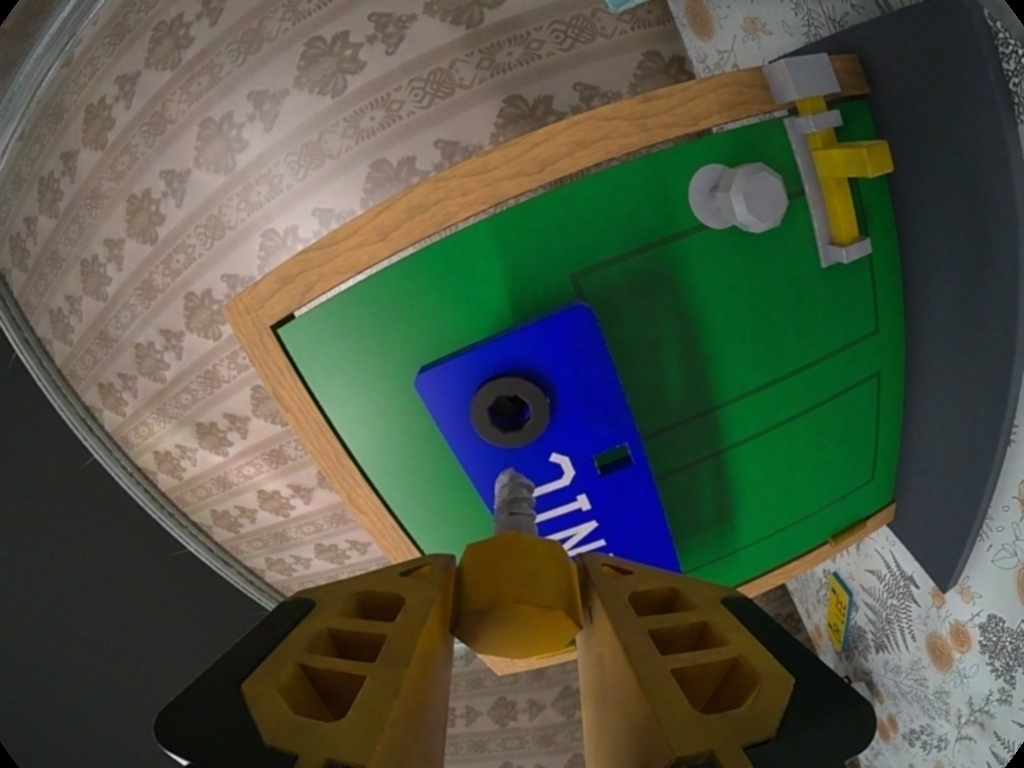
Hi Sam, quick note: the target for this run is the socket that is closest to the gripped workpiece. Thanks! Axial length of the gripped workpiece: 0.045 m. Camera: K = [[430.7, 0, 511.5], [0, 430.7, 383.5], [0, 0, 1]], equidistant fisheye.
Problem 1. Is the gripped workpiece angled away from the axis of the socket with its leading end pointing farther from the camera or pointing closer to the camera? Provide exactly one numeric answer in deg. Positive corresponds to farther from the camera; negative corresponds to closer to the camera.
-6.1

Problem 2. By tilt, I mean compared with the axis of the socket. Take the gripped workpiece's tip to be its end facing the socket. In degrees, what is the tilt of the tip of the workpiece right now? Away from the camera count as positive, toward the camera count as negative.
-6.1°

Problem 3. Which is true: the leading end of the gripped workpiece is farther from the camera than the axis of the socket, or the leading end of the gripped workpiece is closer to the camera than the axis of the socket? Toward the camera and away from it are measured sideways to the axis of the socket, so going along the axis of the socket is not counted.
farther

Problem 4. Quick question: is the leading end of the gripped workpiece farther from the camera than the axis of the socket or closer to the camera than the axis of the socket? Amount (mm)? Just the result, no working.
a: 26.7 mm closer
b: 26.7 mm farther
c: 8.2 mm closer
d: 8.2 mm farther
d

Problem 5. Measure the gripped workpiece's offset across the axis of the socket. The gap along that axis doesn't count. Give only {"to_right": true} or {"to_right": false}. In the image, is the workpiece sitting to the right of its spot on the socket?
{"to_right": true}
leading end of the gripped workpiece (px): (514, 480)
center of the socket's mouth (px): (509, 414)
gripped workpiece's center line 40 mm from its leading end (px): (515, 613)
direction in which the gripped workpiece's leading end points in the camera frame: [0.00, -0.50, 0.87]
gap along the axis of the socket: 21.8 mm
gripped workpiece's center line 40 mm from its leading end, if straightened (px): (515, 602)
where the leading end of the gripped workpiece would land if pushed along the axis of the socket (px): (514, 437)
